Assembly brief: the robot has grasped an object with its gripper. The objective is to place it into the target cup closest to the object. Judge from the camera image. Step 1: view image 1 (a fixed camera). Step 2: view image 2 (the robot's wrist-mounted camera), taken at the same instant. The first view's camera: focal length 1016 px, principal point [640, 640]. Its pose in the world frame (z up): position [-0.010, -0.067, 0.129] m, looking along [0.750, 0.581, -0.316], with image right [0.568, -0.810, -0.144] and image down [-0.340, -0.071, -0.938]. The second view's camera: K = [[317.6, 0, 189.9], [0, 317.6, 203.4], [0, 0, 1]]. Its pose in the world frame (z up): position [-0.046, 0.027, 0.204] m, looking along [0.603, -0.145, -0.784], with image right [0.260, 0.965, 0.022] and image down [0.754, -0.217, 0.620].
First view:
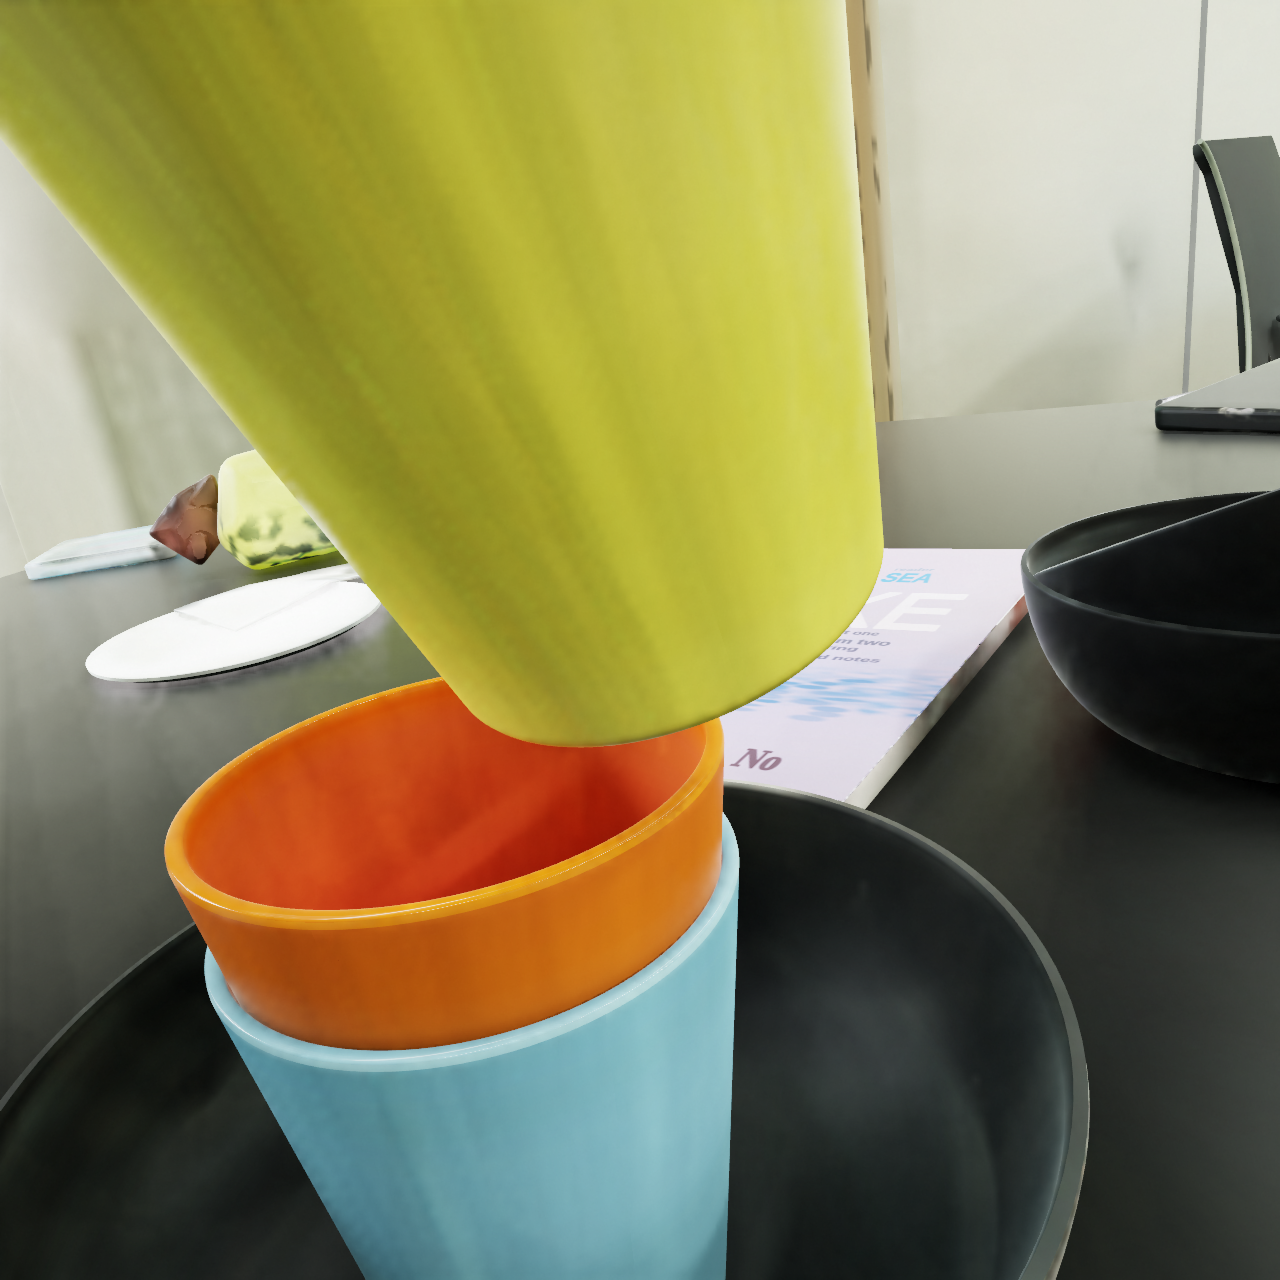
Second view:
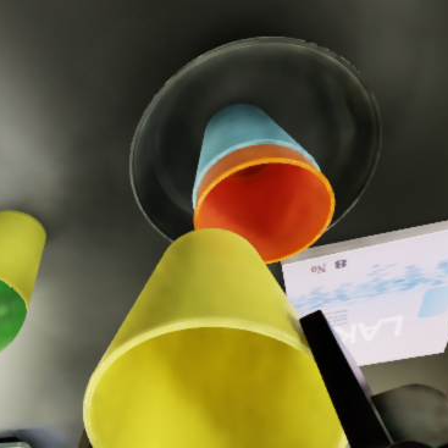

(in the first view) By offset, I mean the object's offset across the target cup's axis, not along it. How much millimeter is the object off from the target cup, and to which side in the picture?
31.4 mm to the right
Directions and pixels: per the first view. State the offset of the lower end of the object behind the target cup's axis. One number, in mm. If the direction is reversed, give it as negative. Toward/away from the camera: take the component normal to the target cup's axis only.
-16.3
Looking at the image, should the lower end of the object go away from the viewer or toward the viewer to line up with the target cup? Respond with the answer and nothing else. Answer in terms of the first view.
away
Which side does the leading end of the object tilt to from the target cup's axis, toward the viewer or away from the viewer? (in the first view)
away
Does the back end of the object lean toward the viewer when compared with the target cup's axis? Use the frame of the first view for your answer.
yes
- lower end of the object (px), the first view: [663, 600]
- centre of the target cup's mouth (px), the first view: [452, 759]
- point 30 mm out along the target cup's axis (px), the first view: [407, 558]
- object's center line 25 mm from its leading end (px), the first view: [592, 421]
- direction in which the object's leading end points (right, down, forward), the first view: [0.33, 0.78, 0.53]
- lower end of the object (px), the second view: [210, 273]
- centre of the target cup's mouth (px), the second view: [263, 219]
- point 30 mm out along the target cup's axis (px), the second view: [275, 260]
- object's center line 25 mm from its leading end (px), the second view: [211, 302]
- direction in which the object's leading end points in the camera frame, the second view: [0.05, -0.34, 0.94]
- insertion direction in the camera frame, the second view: [-0.02, -0.62, 0.78]
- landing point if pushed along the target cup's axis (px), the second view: [208, 243]
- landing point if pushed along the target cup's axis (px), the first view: [687, 763]
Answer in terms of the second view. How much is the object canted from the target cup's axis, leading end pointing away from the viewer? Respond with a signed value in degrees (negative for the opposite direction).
19
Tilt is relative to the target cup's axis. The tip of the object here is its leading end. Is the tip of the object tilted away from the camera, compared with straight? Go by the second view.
Yes
